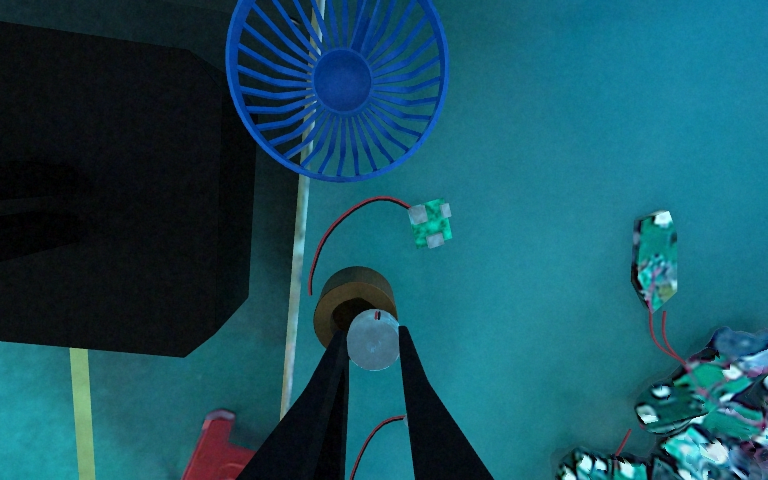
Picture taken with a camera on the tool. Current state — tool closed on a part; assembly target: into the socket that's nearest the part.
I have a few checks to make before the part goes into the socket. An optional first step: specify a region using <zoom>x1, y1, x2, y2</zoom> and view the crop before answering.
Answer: <zoom>320, 210, 490, 380</zoom>
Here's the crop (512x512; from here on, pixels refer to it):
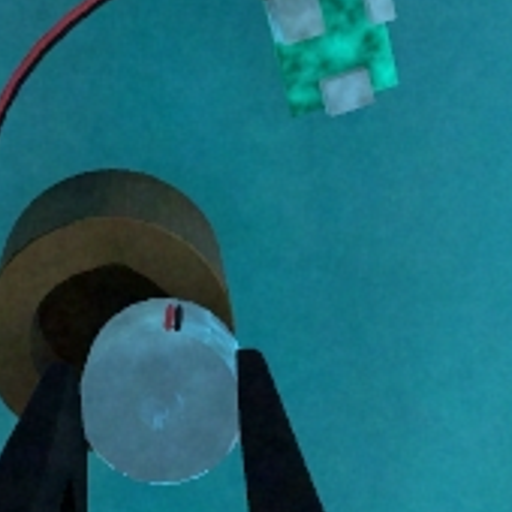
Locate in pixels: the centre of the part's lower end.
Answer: (165, 374)
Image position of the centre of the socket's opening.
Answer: (107, 338)
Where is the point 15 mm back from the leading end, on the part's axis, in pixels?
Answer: (160, 416)
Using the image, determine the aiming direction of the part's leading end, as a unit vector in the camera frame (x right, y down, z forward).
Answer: [0.02, -0.12, 0.99]
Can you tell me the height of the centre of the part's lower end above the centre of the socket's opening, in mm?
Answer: 6
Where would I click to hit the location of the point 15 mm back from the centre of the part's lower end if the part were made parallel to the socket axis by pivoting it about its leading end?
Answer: (167, 426)
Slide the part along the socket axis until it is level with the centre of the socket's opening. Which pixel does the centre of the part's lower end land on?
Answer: (164, 355)
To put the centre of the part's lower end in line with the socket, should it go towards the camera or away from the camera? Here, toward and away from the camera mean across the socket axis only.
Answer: Towards
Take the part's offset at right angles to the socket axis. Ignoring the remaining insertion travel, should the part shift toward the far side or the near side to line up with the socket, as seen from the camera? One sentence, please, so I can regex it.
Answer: It should shift toward the near side.
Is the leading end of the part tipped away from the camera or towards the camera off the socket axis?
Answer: Away
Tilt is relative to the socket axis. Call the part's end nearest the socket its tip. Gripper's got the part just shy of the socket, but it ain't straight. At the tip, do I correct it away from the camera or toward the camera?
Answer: Toward
